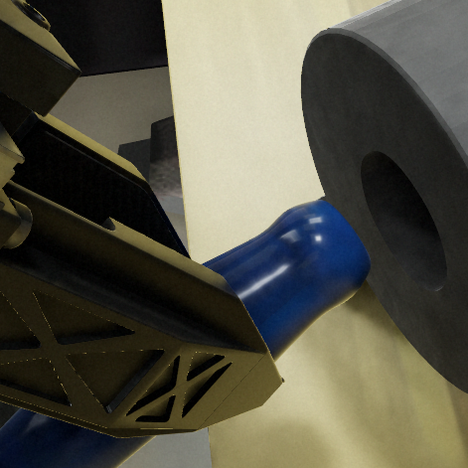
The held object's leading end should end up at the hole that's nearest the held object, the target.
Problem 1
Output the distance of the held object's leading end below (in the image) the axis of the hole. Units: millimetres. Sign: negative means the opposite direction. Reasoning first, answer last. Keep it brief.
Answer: Leading end at [348, 232], hole at [402, 221]
Gap along the axis ≈ 10.8 mm
Pushed straight in, it lands at [400, 205]
Its miss has a component of 15.0 px up in the image
Scale that way ≈ 5.67 px/mm
Offset = 15.0 / 5.67 = 2.6 mm
Final answer: -2.6
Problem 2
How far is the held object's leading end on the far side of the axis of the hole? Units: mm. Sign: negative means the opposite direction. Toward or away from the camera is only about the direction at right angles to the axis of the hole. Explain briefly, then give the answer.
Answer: Leading end at [348, 232], hole at [402, 221]
Gap along the axis ≈ 10.8 mm
Pushed straight in, it lands at [400, 205]
Its miss has a component of 5.8 px closer to the camera
Scale that way ≈ 1.97 px/mm
Offset = 5.8 / 1.97 = 2.9 mm
Final answer: -2.9
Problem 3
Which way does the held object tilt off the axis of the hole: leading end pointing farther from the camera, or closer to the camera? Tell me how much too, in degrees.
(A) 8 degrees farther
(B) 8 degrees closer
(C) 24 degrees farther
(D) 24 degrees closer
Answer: B
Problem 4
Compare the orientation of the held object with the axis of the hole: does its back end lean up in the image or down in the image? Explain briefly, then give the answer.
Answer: Leading end at [348, 232]
50 mm back along its center line: [110, 406]
If it were straight, that would be at [85, 364]
The difference has a component of 49.3 px down in the image
At about 6.08 px/mm, that's 49.3 / 6.08 = 8.1 mm
Its back end leans asin(8.1 / 50) = 9° that way, so its leading end points up in the image
Final answer: down
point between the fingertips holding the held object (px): [213, 352]
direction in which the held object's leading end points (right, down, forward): [0.80, -0.58, 0.13]
